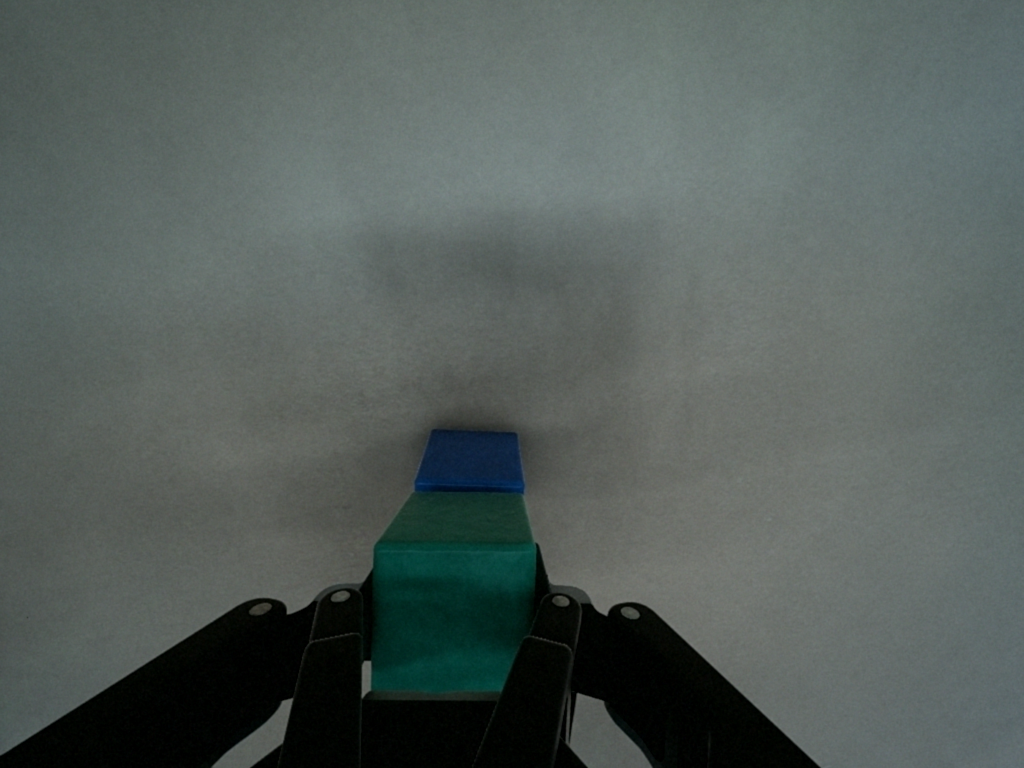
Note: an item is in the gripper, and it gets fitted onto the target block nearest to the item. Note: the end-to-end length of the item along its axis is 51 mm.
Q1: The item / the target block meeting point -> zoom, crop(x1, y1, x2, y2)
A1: crop(280, 428, 620, 768)
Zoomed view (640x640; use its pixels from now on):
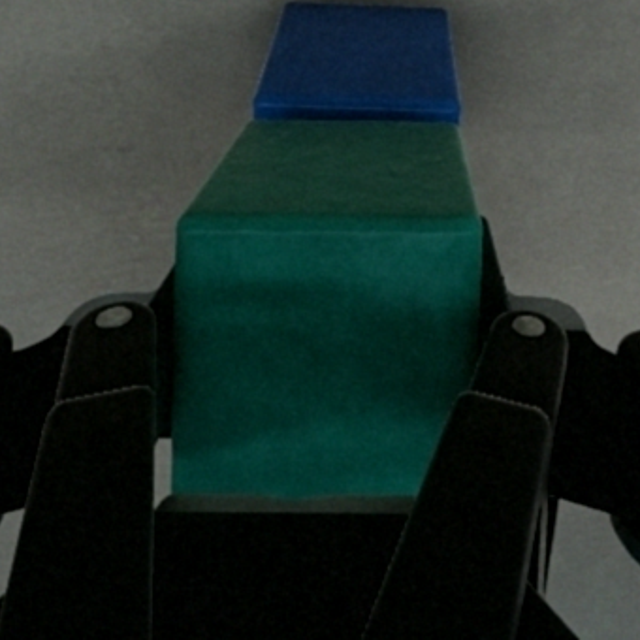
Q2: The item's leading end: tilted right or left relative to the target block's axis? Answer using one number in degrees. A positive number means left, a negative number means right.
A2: -2
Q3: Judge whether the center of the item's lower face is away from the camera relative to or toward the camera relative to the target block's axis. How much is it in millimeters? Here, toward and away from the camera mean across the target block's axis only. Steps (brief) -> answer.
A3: Leading end at (350, 223), target block at (354, 184)
Gap along the axis ≈ 12.4 mm
Pushed straight on, it lands at (353, 185)
Its miss has a component of 0.4 px away from the camera
Scale that way ≈ 3.17 px/mm
Offset = 0.4 / 3.17 = 0.1 mm
Answer: Away, 0.1 mm
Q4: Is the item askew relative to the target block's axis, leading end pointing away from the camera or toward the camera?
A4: Away
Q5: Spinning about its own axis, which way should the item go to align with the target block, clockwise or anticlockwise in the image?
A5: It should go clockwise.
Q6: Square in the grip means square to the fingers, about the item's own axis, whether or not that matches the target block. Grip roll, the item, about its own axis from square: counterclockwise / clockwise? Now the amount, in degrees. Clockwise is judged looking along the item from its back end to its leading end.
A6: Counterclockwise, 1°
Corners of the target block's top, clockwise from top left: (251, 101), (461, 107), (445, 258), (255, 256)
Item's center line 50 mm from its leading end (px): (326, 370)
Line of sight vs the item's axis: 26°
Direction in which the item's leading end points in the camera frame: [-0.05, -0.03, 1.00]
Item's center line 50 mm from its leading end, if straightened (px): (331, 458)
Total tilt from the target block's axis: 20°
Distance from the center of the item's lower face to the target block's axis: 0.2 mm
